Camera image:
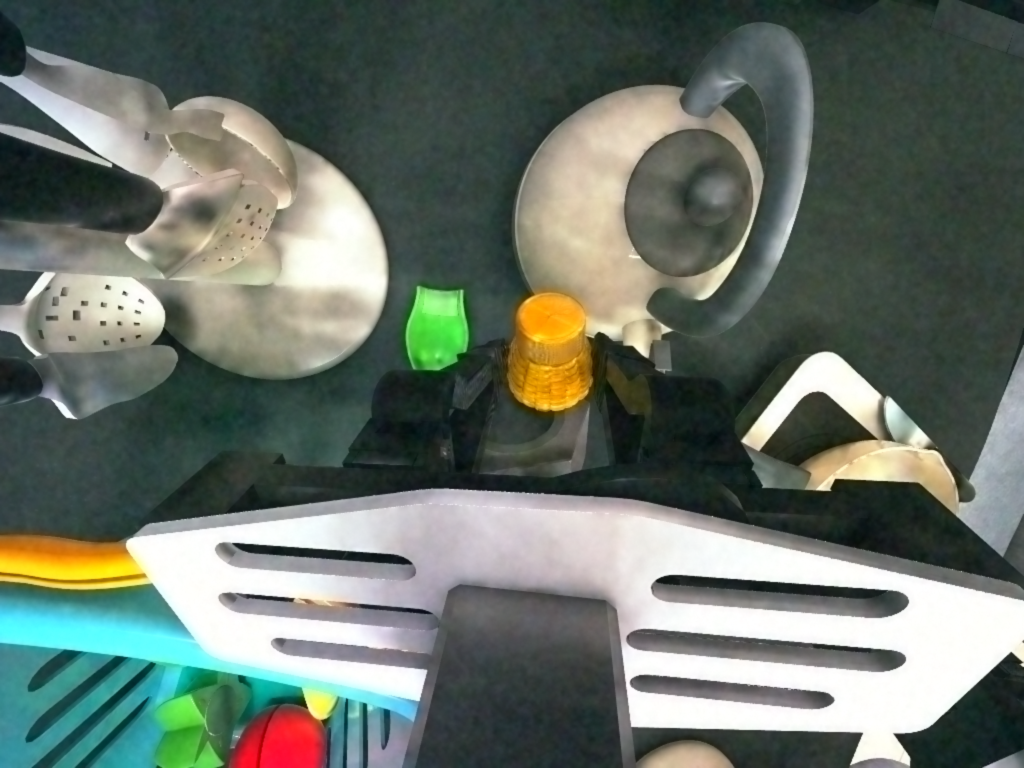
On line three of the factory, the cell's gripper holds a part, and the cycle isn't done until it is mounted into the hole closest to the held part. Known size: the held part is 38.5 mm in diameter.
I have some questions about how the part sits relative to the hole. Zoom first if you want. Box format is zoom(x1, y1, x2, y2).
zoom(460, 270, 740, 550)
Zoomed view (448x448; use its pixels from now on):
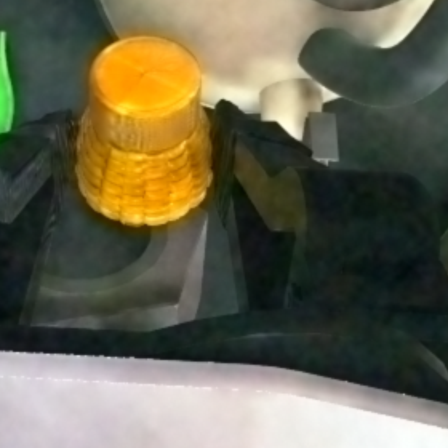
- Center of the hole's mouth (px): (83, 230)
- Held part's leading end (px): (143, 170)
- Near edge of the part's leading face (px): (147, 228)
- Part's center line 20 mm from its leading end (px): (144, 125)
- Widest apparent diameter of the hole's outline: 135 px
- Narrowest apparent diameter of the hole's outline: 90 px
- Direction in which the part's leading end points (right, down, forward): [0.07, 0.56, 0.83]
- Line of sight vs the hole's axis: 48°
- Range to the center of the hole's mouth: 19.6 cm
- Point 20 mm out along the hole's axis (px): (79, 178)
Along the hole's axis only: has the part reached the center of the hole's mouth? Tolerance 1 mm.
No
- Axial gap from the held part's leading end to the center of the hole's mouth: 23 mm
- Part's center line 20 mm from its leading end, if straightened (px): (144, 109)
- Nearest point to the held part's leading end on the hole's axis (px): (79, 168)
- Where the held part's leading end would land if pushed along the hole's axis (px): (143, 231)
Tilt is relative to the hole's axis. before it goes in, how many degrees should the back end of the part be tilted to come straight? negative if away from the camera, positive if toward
-18°
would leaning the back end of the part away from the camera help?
yes
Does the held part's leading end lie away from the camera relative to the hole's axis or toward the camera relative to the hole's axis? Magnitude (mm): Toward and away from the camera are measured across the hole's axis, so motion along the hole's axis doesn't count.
2 mm toward
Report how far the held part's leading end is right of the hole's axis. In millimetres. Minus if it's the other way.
+18
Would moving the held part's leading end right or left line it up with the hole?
Left
